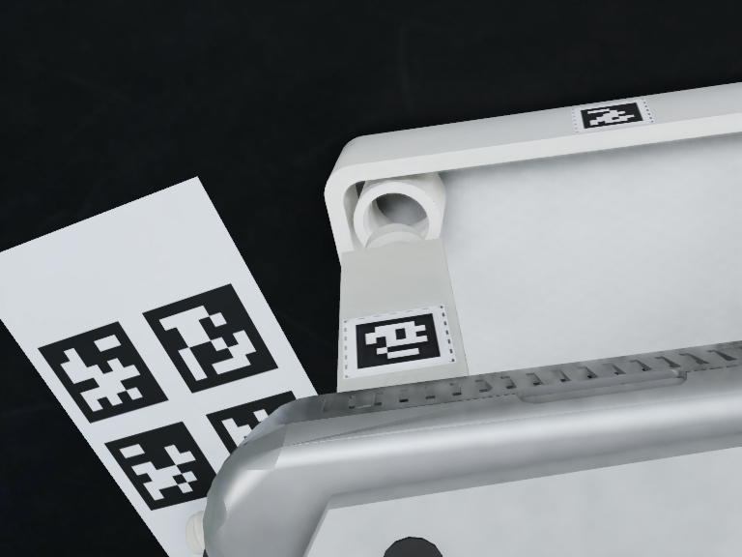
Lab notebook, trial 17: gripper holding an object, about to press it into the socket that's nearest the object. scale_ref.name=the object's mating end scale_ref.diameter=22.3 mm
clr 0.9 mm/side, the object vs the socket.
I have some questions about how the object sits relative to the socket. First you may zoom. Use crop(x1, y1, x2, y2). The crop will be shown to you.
crop(260, 150, 560, 450)
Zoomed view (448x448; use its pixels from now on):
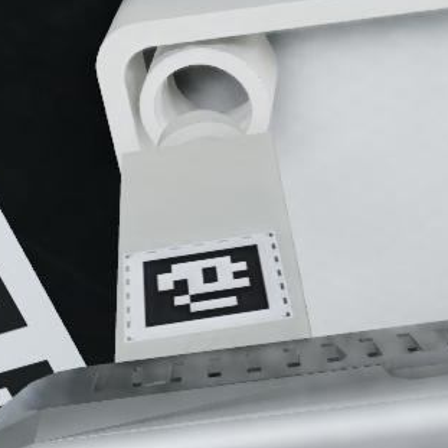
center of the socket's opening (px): [202, 109]
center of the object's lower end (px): [201, 149]
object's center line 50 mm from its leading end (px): [212, 271]
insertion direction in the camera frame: [0.14, -0.49, 0.86]
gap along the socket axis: 36.4 mm
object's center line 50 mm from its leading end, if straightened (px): [170, 272]
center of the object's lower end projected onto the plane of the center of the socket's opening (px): [219, 80]
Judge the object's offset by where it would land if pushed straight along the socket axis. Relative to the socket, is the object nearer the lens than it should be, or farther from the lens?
Nearer
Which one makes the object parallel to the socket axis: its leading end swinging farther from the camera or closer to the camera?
closer
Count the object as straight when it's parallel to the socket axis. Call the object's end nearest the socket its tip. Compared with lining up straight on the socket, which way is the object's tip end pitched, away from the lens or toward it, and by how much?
Away from the lens, 3°
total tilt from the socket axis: 9 degrees
